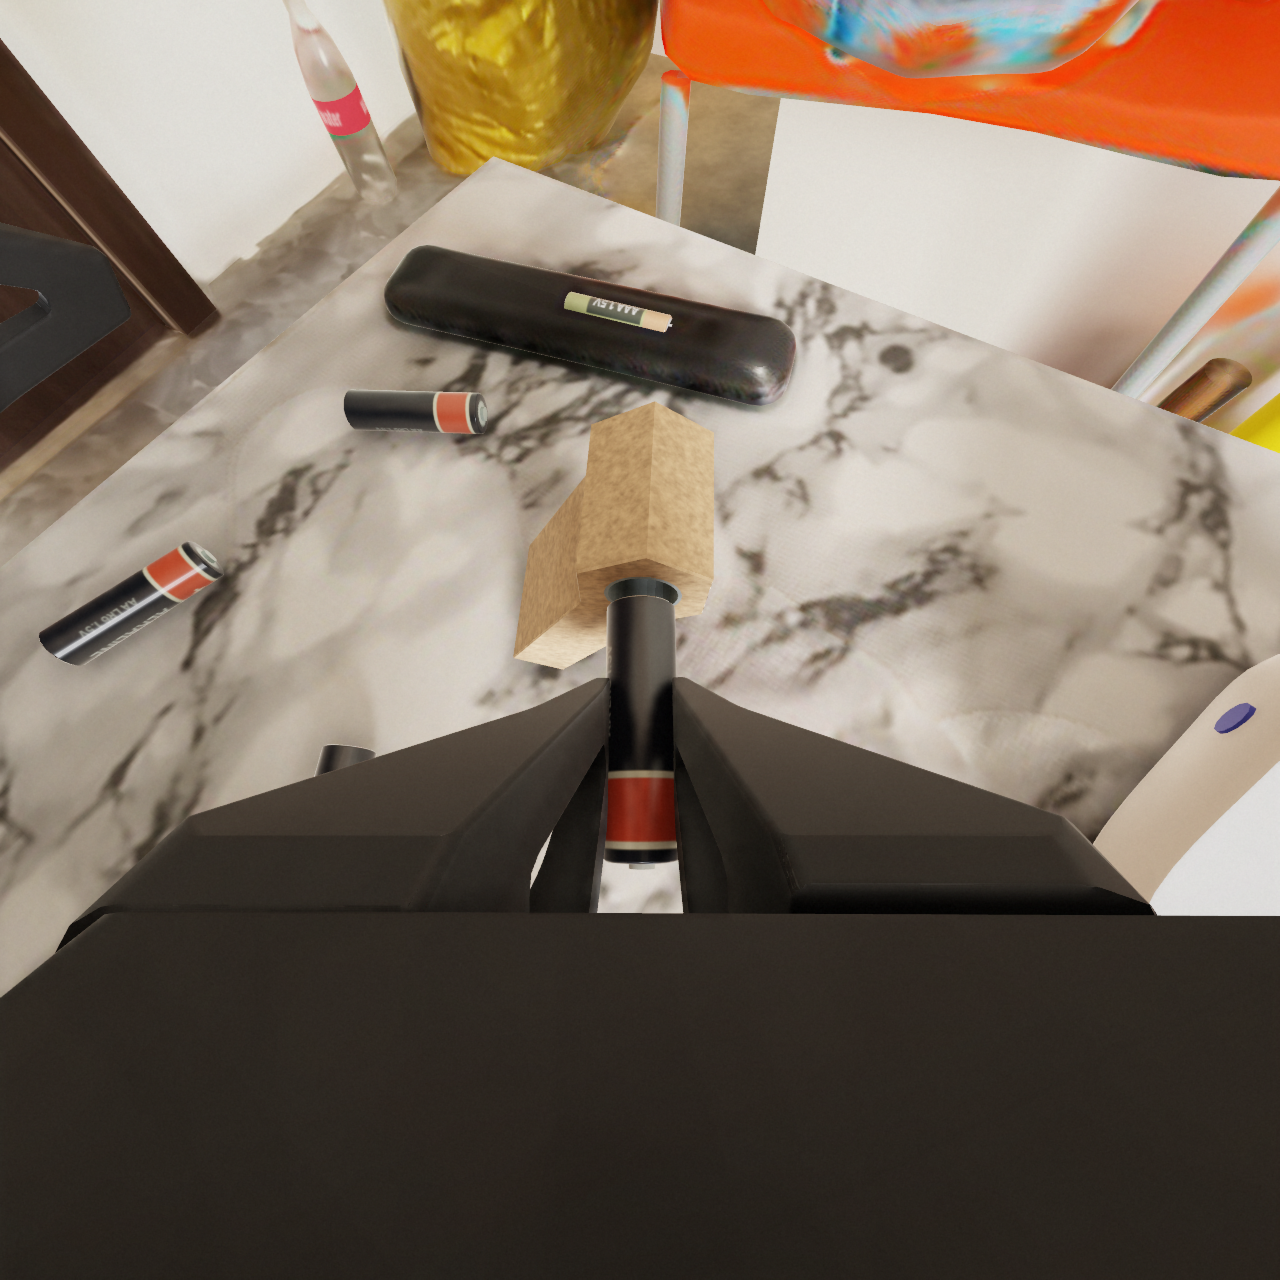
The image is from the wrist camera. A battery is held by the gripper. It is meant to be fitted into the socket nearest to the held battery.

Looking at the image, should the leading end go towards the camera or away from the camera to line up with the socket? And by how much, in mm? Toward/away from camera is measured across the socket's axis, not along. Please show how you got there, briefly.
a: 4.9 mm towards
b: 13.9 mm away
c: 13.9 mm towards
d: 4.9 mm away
Leading end at [640, 607], socket at [642, 595]
Gap along the axis ≈ 5.1 mm
Pushed straight in, it lands at [642, 584]
Its miss has a component of 10.3 px towards the camera
Scale that way ≈ 2.11 px/mm
Offset = 10.3 / 2.11 = 4.9 mm
Final answer: d
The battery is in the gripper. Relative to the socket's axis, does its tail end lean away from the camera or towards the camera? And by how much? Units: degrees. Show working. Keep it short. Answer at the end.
If it were straight, the battery would be seen about 65° from end-on
It's seen about 69° from end-on
Its tail end leans 69 - 65 = 4° away from the camera, so its leading end points towards the camera
Final answer: 4 degrees away
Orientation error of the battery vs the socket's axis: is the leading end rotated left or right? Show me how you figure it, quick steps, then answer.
Leading end at [640, 607]
50 mm back along its center line: [642, 868]
If it were straight, that would be at [626, 869]
The difference has a component of 16.0 px right
At about 5.68 px/mm, that's 16.0 / 5.68 = 2.8 mm
Its tail end leans asin(2.8 / 50) = 3° that way, so its leading end points left
Final answer: Left
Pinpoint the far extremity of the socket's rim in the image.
[642, 610]
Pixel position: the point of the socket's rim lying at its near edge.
[643, 578]
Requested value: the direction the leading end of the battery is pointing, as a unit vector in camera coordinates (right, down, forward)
[0.00, -0.95, 0.30]
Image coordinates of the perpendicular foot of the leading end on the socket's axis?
[641, 616]
